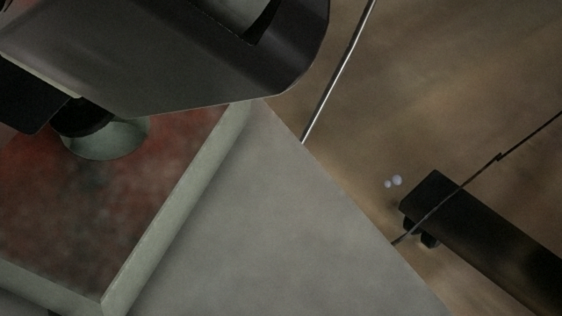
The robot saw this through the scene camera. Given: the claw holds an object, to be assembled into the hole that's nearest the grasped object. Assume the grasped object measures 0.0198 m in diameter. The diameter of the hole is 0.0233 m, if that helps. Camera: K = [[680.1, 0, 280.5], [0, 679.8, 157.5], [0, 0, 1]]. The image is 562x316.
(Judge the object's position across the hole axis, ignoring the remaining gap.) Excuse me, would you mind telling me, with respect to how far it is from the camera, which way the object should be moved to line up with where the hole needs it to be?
Nearer the camera
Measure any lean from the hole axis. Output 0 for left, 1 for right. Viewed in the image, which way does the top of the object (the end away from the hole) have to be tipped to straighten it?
1
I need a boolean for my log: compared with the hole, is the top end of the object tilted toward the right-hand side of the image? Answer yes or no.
no
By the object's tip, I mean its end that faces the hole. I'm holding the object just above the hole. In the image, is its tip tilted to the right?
Yes
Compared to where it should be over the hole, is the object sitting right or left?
left
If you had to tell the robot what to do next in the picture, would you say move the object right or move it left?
I'd say move it right.
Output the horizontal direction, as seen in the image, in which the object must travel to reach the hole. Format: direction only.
right
